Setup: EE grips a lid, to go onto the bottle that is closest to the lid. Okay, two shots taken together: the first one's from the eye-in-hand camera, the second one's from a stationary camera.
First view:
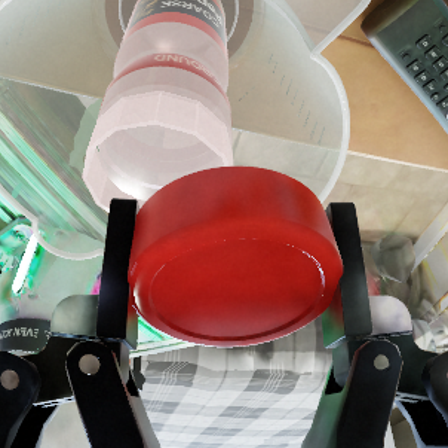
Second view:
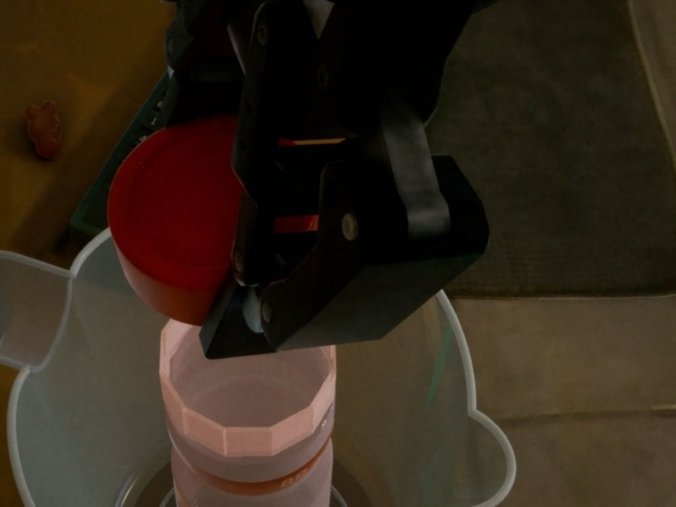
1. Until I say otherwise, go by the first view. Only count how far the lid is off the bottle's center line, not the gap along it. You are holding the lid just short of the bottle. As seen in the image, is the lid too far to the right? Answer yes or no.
Yes
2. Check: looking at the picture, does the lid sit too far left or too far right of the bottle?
Too far right
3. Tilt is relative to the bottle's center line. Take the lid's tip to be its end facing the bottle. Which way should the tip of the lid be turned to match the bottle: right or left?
Right
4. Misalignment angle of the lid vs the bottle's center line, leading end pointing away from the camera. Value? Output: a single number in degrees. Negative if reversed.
5
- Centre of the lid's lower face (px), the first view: [230, 241]
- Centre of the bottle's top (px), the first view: [157, 182]
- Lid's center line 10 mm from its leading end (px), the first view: [233, 269]
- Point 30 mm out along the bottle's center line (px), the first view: [147, 260]
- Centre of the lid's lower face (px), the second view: [222, 238]
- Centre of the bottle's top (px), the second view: [248, 351]
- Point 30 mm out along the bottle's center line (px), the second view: [246, 294]
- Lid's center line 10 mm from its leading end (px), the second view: [217, 217]
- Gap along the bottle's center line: 22.6 mm
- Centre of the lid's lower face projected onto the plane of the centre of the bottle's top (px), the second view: [225, 283]
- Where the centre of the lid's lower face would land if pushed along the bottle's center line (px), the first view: [228, 184]
